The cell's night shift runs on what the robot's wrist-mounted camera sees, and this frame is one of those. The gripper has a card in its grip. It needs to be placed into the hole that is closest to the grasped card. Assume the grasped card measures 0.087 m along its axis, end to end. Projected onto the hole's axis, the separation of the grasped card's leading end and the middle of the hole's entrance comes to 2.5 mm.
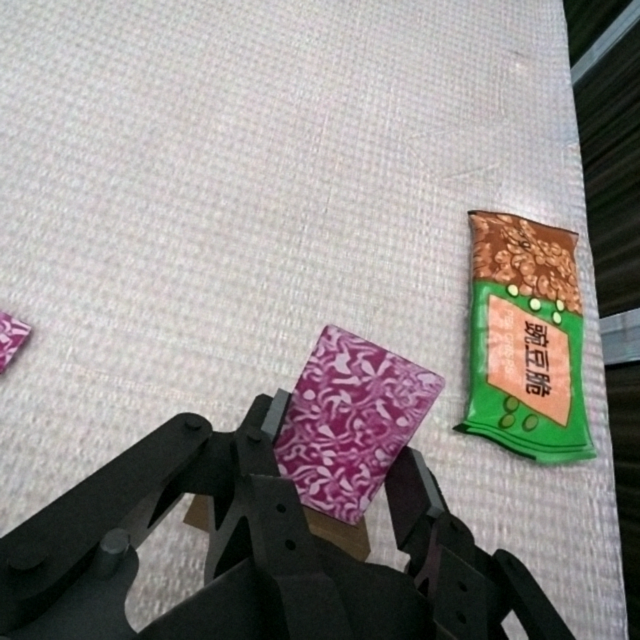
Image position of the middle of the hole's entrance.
(294, 500)
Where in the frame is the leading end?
(302, 504)
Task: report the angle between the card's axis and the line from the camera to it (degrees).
50
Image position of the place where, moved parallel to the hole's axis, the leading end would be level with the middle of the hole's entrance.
(300, 508)
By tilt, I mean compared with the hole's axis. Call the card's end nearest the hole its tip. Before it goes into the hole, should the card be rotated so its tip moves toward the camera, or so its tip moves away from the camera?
It should be rotated so its tip moves toward the camera.
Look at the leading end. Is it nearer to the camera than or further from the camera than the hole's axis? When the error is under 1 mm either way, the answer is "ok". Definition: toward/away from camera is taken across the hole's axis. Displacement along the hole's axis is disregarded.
nearer
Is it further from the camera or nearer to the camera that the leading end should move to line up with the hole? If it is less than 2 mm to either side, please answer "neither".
further
